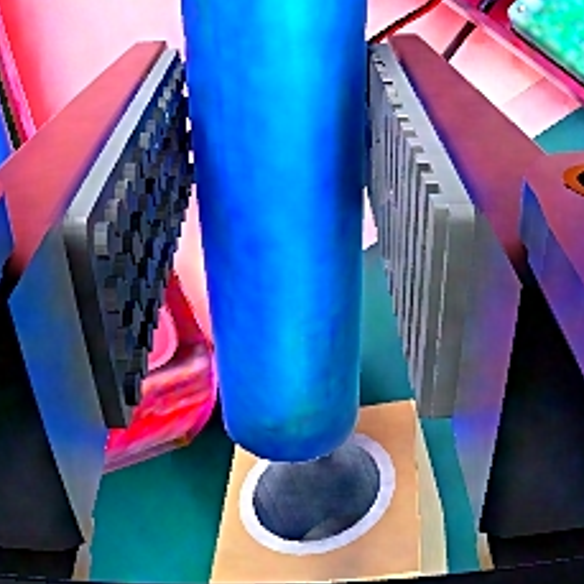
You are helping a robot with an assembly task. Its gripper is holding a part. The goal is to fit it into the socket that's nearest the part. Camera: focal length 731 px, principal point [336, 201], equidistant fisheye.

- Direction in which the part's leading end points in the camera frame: [0.00, 0.88, 0.48]
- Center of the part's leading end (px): [291, 419]
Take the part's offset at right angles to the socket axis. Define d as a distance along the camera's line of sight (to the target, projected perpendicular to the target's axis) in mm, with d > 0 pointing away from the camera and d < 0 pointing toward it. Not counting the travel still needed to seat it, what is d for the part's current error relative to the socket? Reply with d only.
4
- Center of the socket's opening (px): [315, 488]
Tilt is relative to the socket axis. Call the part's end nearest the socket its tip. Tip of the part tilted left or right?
Left
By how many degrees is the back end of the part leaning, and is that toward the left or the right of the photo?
13°, toward the right.
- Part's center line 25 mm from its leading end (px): [285, 311]
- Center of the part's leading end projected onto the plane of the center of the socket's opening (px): [314, 473]
